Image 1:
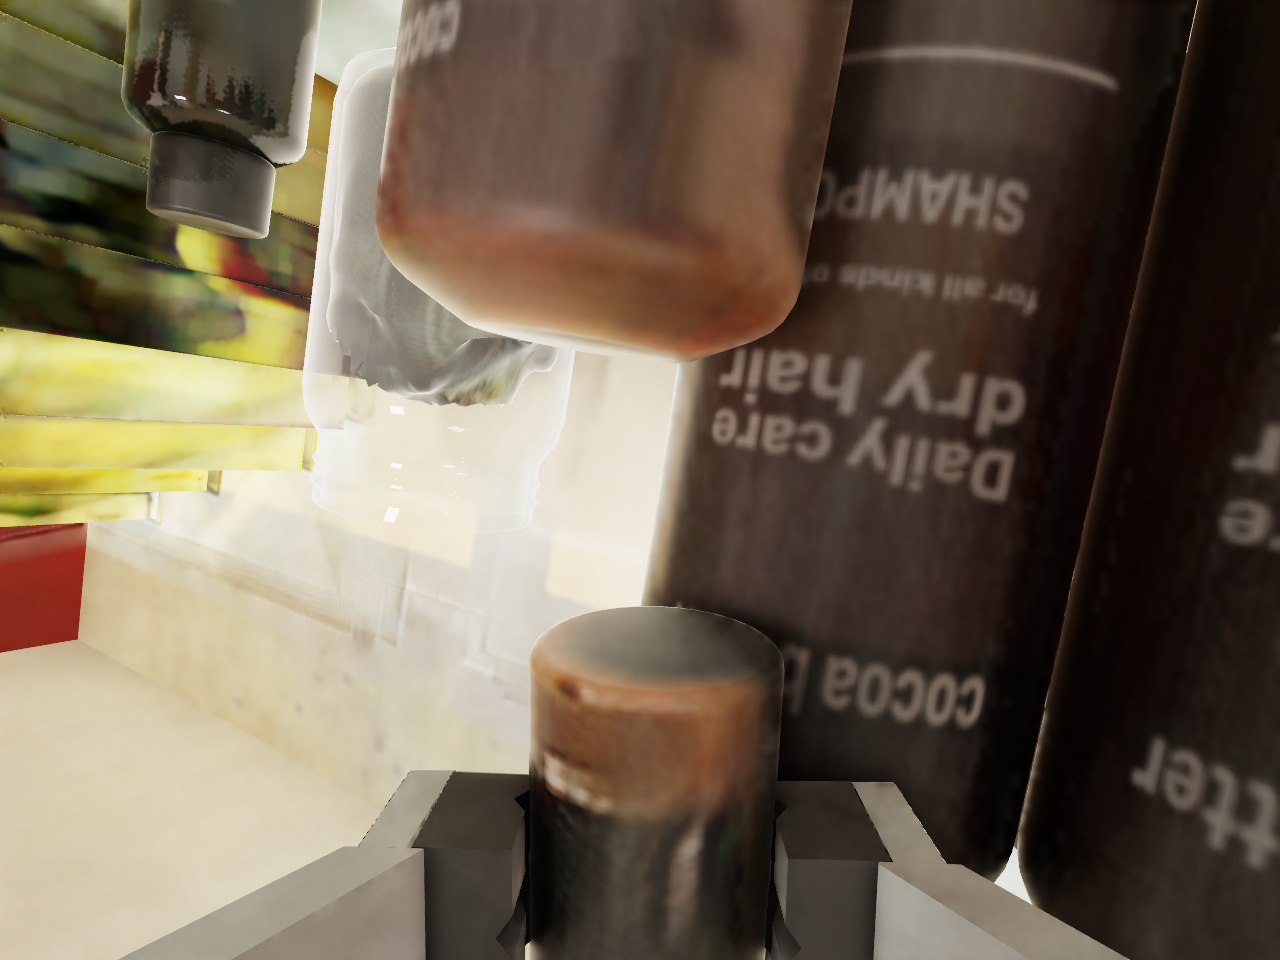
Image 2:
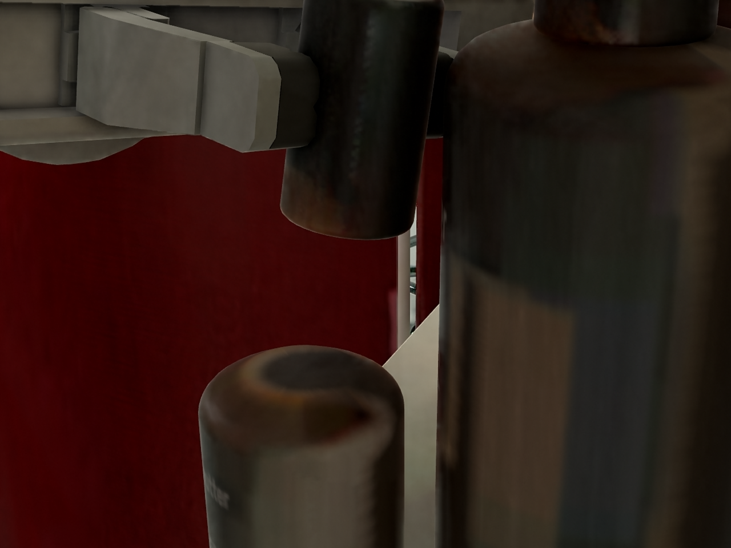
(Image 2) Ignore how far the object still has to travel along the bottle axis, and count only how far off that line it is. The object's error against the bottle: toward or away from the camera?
Away
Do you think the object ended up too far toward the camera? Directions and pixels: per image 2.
No
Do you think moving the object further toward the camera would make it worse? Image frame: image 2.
No
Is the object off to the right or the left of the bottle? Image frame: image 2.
It's off to the right.
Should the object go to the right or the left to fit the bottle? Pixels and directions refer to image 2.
It should go to the left.
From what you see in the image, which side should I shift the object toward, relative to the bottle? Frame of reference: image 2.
The left
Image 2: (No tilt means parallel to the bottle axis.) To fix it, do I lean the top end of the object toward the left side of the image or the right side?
Left side
